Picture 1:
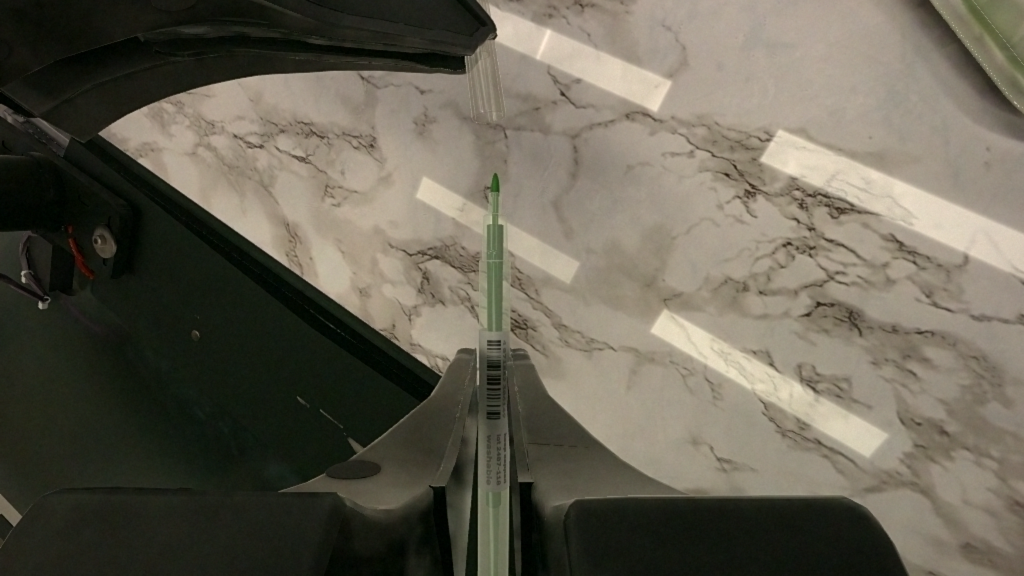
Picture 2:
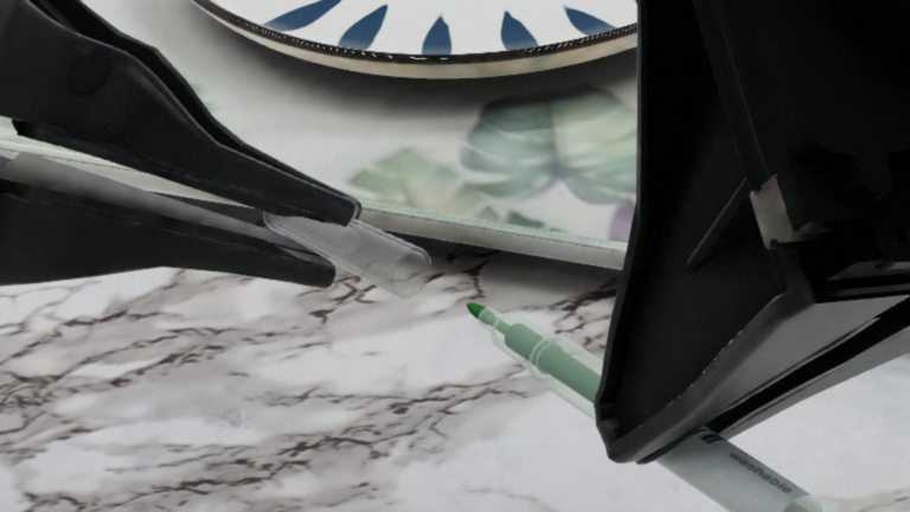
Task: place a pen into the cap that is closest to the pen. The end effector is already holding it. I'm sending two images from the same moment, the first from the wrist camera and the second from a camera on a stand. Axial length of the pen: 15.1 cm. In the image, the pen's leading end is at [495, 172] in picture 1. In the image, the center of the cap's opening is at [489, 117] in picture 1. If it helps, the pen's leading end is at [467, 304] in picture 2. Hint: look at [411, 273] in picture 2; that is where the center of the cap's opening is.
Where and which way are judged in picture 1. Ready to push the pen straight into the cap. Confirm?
Not yet. Tilt the pen's tail end 8° right, pivoting on its leading end. Then guide it straight in.

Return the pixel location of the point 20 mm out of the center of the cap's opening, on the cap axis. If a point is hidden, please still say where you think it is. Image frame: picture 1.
[498, 182]

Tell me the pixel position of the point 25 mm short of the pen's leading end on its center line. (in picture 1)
[495, 254]

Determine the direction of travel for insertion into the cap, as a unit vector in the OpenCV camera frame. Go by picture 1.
[-0.14, -0.99, -0.03]

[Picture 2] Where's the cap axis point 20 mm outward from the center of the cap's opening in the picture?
[481, 308]

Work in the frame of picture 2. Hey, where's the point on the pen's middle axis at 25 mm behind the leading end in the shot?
[543, 354]

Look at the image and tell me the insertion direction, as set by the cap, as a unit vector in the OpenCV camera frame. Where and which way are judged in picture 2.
[-0.67, -0.32, 0.67]

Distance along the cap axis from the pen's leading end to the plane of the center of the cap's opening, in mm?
16.7 mm

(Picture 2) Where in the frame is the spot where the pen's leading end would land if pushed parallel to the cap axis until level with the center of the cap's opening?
[409, 275]

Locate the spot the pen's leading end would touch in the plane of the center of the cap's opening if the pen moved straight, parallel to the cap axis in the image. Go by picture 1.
[487, 117]
